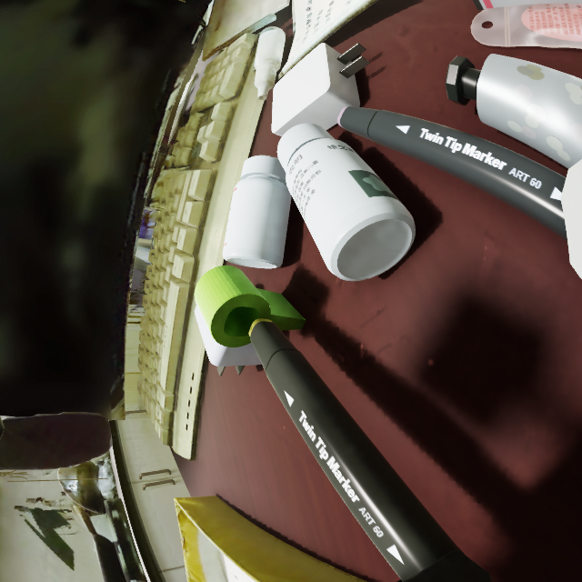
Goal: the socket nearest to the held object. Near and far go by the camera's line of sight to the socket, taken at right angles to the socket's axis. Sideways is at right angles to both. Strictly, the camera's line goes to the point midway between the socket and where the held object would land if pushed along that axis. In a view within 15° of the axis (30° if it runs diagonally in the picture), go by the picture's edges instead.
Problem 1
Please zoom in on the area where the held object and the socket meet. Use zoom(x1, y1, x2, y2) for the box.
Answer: zoom(200, 290, 320, 410)
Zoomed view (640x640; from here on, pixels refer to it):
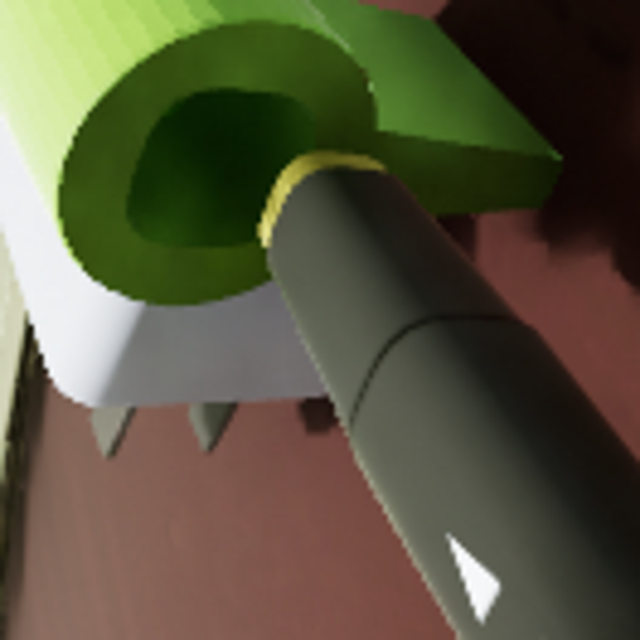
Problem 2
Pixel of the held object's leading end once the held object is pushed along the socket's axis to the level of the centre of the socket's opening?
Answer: (316, 195)
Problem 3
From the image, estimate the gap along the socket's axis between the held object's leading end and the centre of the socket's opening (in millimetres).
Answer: 1.2
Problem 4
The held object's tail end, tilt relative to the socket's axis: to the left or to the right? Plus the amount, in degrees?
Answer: 2° left
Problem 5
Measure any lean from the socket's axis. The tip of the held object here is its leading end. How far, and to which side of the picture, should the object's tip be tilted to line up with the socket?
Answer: 2° to the left
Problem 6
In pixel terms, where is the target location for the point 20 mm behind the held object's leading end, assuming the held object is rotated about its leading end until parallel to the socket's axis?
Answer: (431, 351)
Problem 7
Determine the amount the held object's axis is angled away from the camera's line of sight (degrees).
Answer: 41
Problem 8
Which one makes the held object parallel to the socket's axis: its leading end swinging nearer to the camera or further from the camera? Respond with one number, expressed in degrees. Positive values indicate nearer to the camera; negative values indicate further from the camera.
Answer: 4
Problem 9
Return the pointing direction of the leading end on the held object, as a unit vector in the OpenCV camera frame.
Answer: [-0.43, -0.46, 0.77]
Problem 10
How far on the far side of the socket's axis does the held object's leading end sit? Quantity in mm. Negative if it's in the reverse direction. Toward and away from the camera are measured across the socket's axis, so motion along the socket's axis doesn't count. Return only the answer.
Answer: 8.6
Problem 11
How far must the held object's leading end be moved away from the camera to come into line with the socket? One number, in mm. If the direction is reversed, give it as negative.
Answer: -8.6
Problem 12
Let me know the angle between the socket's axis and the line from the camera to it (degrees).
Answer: 42
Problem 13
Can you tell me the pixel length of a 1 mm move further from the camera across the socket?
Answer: 9.0
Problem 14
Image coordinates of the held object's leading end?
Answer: (322, 203)
